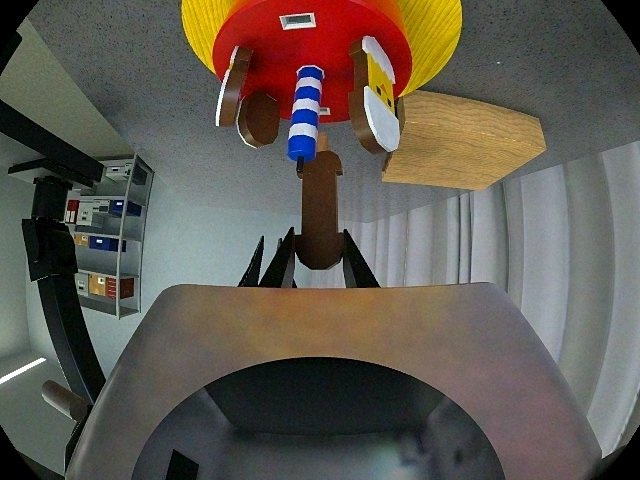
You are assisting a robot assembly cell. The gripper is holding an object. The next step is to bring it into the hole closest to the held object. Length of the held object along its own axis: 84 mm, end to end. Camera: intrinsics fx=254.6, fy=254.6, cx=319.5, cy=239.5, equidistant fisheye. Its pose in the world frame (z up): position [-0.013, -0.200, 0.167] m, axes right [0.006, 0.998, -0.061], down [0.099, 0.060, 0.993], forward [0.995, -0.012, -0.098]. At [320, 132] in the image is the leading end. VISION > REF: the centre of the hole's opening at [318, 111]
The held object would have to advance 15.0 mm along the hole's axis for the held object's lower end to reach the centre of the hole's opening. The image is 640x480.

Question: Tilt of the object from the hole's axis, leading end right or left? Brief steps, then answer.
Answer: Leading end at [320, 132]
50 mm back along its center line: [320, 208]
If it were straight, that would be at [314, 210]
The difference has a component of 5.1 px right
At about 1.78 px/mm, that's 5.1 / 1.78 = 2.9 mm
Its back end leans asin(2.9 / 50) = 3° that way, so its leading end points left
Answer: Left

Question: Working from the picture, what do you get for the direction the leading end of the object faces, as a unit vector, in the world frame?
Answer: [0.08, -0.06, -0.99]

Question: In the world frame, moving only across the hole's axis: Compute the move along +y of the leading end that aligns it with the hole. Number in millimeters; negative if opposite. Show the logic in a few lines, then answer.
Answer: Move right ≈ -1.7 mm, along [0.05, 1.00, 0.00]
Move to the far side ≈ -2.3 mm, along [1.00, -0.05, 0.00]
y: -1.7 × 1.0 + -2.3 × -0.05 = -1.6 mm
Answer: -1.6

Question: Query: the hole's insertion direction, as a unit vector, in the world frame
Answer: [0.00, 0.00, -1.00]

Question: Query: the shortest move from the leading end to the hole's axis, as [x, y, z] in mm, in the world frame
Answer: [-2.3, -1.6, 0.0]

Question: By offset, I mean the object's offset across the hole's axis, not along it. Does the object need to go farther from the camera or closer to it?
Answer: Closer to the camera, by 2.3 mm.

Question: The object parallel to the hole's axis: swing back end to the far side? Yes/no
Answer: Yes

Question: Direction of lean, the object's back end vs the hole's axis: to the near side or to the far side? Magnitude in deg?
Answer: Near side, 5 degrees

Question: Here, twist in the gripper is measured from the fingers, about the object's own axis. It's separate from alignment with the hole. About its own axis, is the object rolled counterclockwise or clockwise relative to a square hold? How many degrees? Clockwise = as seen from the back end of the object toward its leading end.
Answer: Unclear from this view: somewhere between 1 degree counterclockwise and 32 degrees counterclockwise. A closer look or another angle would help.

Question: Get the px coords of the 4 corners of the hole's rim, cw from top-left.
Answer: [309, 109], [327, 108], [328, 113], [310, 114]

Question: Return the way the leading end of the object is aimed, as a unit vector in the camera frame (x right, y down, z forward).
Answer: [0.00, -0.98, 0.18]

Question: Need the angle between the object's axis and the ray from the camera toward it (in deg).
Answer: 56 degrees

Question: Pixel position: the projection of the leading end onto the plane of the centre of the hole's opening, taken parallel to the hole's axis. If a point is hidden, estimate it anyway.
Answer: [321, 113]

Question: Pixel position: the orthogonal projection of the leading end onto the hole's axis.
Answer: [317, 130]
